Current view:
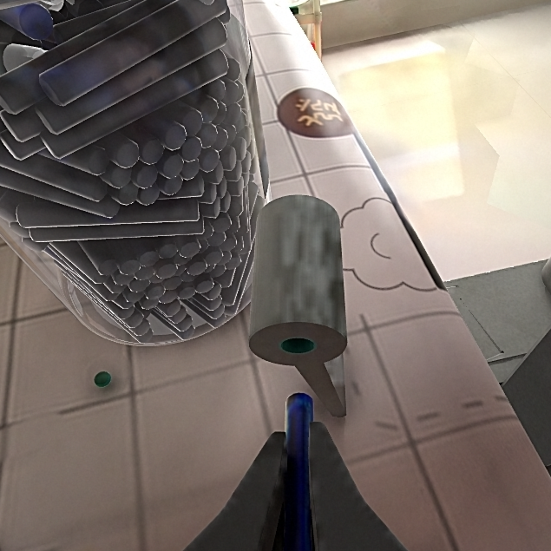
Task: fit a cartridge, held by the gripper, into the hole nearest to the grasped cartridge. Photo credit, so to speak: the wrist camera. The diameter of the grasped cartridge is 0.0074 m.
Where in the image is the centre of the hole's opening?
[297, 345]
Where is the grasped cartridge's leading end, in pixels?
[299, 399]
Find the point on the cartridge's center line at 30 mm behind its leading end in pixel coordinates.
[299, 515]
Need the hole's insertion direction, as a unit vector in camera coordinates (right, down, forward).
[0.00, -0.83, 0.56]
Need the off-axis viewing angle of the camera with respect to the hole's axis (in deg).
64°
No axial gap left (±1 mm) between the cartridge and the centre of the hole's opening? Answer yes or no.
no
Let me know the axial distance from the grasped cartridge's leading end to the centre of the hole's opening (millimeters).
11.7 mm
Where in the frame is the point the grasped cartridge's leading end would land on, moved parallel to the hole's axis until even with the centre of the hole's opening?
[299, 359]
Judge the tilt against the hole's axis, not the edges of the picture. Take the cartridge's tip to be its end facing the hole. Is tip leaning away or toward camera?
away
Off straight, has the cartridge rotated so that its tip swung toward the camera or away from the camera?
Away from the camera
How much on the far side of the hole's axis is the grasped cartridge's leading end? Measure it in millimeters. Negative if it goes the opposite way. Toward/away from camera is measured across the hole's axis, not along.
8.6
